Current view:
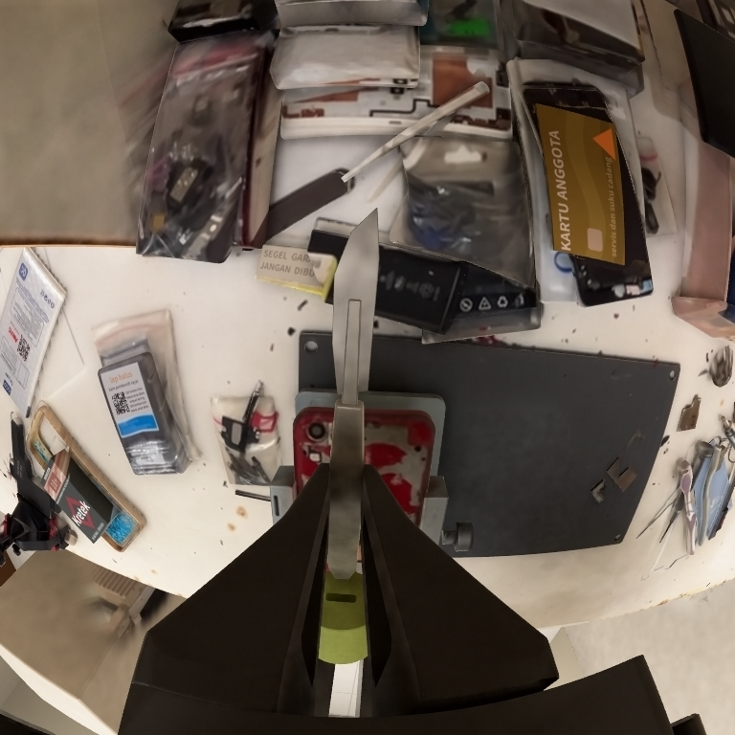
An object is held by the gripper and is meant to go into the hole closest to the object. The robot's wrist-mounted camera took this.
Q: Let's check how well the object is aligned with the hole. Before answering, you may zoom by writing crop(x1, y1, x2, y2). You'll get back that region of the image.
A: crop(290, 500, 410, 620)
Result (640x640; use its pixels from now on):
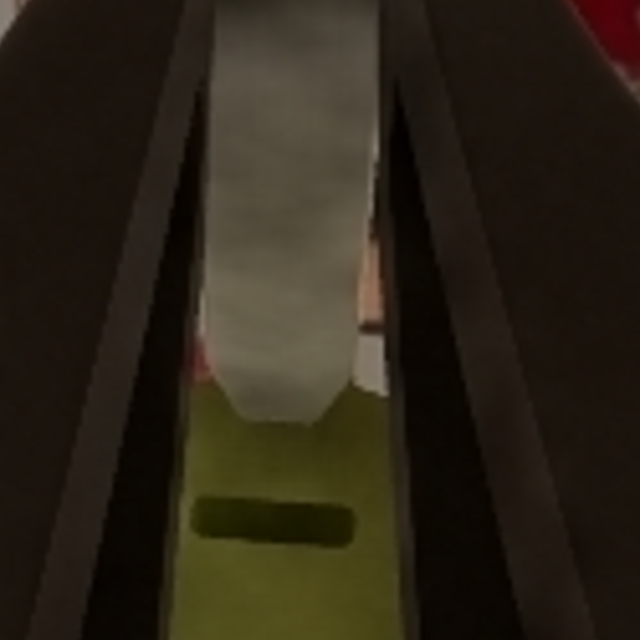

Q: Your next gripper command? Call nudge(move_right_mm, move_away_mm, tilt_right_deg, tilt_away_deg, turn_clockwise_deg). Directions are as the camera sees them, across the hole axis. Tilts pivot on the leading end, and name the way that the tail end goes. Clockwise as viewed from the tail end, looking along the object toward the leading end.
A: nudge(-0.3, -9.5, 0, 18, 0)

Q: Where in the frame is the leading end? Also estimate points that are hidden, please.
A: (278, 408)

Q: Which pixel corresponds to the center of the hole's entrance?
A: (273, 521)

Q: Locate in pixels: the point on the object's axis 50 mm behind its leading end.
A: (289, 93)

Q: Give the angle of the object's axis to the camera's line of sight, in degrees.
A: 24°

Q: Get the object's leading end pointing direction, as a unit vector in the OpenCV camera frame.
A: [-0.07, 0.84, 0.54]

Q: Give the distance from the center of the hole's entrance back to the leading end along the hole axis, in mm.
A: 4.1 mm

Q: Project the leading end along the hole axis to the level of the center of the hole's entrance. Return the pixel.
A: (278, 439)
